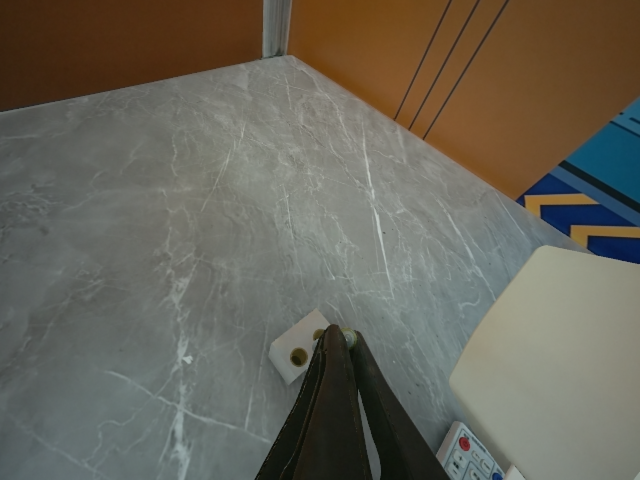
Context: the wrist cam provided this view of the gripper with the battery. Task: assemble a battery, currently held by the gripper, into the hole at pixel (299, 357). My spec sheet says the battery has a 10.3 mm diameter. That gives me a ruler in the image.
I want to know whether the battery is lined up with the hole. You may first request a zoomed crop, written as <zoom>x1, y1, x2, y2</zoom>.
<zoom>250, 300, 350, 400</zoom>
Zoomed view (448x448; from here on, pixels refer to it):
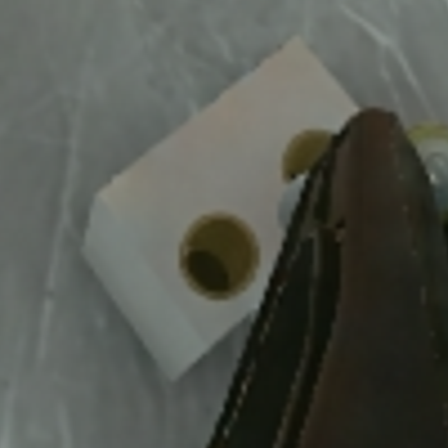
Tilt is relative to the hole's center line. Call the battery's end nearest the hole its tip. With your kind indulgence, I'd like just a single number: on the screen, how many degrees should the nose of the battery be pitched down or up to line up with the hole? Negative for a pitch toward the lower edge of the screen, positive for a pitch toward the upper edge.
-5.8°
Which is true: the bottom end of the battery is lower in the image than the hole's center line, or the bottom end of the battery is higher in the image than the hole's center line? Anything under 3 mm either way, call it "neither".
neither
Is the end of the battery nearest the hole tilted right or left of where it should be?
left
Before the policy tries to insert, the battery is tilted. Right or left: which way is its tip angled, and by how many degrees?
Left, 6.2 degrees
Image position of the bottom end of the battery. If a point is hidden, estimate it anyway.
[311, 214]
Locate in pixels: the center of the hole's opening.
[219, 255]
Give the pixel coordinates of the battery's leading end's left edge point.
[275, 212]
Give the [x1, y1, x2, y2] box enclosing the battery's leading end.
[275, 174, 347, 255]
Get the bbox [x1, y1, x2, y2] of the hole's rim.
[185, 219, 253, 293]
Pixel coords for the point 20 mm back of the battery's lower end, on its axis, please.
[362, 197]
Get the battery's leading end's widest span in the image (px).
81
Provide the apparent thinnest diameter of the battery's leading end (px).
71
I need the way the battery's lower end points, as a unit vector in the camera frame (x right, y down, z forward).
[-0.31, 0.46, 0.83]
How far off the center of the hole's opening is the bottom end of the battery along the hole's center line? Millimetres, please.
Can't tell exactly from nearly end-on: roughly 22 to 43 mm. A look from the side would settle it.
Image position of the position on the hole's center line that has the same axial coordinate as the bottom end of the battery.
[254, 209]
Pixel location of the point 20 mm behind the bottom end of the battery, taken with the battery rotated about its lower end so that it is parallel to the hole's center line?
[345, 179]
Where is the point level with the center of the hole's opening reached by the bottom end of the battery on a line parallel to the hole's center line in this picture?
[269, 259]
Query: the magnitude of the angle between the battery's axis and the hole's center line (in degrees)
8.5
